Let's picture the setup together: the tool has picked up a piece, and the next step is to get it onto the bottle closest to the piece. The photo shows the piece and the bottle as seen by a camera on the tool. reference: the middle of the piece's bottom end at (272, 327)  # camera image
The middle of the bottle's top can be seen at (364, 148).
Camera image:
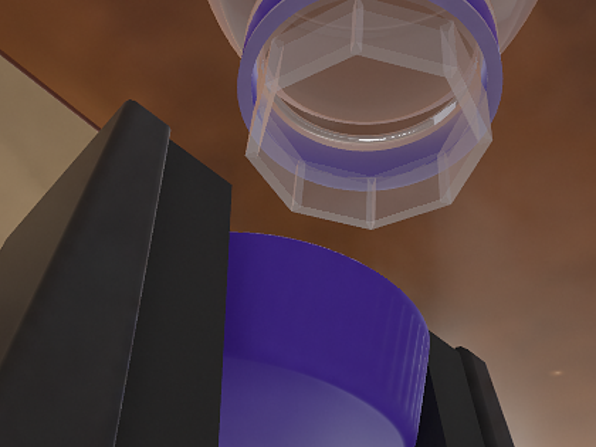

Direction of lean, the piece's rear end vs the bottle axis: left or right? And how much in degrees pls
Left, 5°
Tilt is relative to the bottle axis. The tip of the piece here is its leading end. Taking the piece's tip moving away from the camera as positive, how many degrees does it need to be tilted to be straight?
3°
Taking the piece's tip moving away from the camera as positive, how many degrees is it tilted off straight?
-3°
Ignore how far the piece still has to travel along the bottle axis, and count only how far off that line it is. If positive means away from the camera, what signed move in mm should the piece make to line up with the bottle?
-9 mm
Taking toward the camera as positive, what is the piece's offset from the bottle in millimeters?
-9 mm
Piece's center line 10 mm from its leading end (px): (253, 412)
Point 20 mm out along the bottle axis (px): (359, 290)
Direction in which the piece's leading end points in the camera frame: [0.20, -0.82, 0.54]
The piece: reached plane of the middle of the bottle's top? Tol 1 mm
No
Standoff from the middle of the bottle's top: 19 mm
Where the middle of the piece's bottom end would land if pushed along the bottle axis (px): (288, 196)
